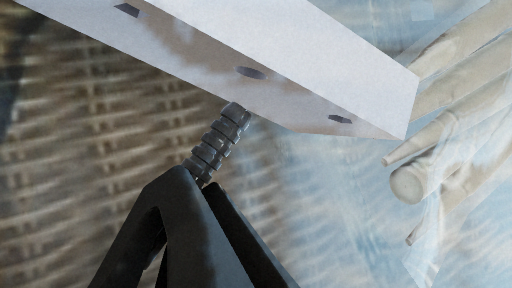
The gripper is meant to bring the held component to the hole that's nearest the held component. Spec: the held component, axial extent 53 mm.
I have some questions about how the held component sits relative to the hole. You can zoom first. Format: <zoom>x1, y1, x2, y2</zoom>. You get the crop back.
<zoom>120, 0, 340, 220</zoom>
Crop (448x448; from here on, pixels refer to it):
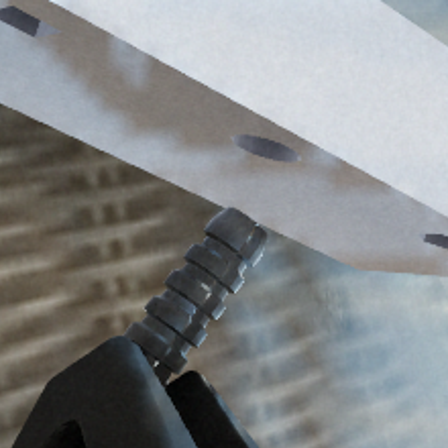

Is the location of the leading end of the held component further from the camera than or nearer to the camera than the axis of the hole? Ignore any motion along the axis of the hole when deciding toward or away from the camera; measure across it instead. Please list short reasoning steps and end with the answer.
Leading end at (249, 220), hole at (266, 148)
Gap along the axis ≈ 9.9 mm
Pushed straight in, it lands at (268, 154)
Its miss has a component of 5.2 px further from the camera
Scale that way ≈ 1.79 px/mm
Offset = 5.2 / 1.79 = 2.9 mm
So: Further

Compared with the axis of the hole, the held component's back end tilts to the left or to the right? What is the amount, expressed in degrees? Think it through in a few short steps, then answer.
Leading end at (249, 220)
20 mm back along its center line: (166, 333)
If it were straight, that would be at (209, 354)
The difference has a component of 47.3 px to the left
At about 7.17 px/mm, that's 47.3 / 7.17 = 6.6 mm
Its back end leans asin(6.6 / 20) = 19° that way, so its leading end points to the right
So: 19 degrees left

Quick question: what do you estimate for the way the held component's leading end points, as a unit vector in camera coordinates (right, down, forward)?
[0.58, -0.80, 0.14]
